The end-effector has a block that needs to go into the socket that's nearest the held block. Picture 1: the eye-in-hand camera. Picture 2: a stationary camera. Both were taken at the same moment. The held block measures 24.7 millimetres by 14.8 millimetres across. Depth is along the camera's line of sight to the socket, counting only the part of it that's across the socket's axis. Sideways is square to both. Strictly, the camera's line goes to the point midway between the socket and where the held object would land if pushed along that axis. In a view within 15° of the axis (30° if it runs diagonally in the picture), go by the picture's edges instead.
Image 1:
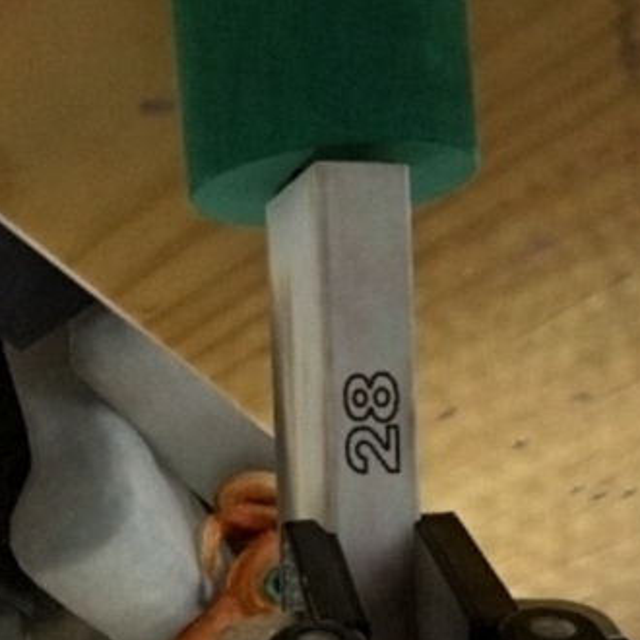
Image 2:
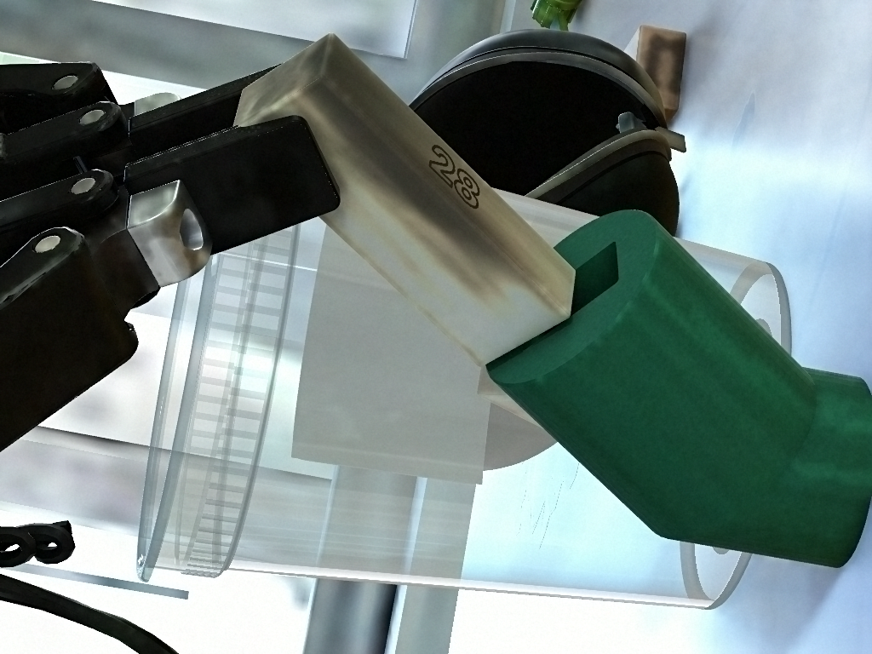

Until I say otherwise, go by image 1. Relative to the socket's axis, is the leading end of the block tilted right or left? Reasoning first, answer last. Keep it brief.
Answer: Leading end at (333, 184)
50 mm back along its center line: (344, 509)
If it were straight, that would be at (361, 508)
The difference has a component of 16.6 px left
At about 6.51 px/mm, that's 16.6 / 6.51 = 2.5 mm
Its back end leans asin(2.5 / 50) = 3° that way, so its leading end points right
Answer: Right
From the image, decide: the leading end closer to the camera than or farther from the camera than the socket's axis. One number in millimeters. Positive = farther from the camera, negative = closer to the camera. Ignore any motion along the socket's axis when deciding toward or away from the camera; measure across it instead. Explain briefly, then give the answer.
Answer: Image 1: leading end at (333, 184), socket at (332, 189)
Image 2: leading end at (528, 320), socket at (569, 295)
Let g be the gap along the axis, d the offset away from image 1's camera, and s the offset to the right in image 1
s ≈ 0.2 mm
In image 1 it looks -0.7 mm out along the axis: 0.97 g + 0.26 d = -0.7
In image 2 it looks 9.4 mm across the axis (down is positive): -0.98 d - 0.18 s = 9.4
Solving: g = 1.9 mm, d = -9.6 mm
Answer: -9.6
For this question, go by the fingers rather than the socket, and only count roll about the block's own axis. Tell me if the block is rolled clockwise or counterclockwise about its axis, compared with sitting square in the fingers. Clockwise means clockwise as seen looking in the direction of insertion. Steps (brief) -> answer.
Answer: Across its leading end, its midline runs from (287, 183) to (377, 185)
Square in the fingers, that would run from (285, 185) to (380, 182)
So it's rolled about 12° clockwise
Answer: Clockwise
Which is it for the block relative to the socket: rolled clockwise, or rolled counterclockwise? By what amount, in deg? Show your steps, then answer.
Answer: Across its leading end, its midline runs from (287, 183) to (377, 185)
Matched to the socket, that would run from (285, 185) to (380, 182)
So it's rolled about 11° clockwise
Answer: 11 degrees clockwise
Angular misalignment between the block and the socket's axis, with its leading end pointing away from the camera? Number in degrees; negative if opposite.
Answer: -1
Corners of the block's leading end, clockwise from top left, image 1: (263, 203), (314, 159), (410, 161), (349, 205)
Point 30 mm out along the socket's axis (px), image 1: (348, 374)
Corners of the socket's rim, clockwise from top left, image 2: (521, 309), (615, 239), (619, 280), (522, 351)
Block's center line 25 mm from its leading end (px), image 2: (449, 243)
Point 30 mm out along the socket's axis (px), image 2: (471, 200)
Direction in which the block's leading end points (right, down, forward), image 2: [0.65, 0.61, 0.45]
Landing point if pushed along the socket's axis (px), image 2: (534, 325)
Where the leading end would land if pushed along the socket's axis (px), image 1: (331, 172)
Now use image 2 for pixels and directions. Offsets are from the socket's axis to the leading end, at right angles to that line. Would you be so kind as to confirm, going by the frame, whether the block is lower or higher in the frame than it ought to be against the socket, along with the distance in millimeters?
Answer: Lower, 9.4 mm
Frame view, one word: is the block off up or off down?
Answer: down
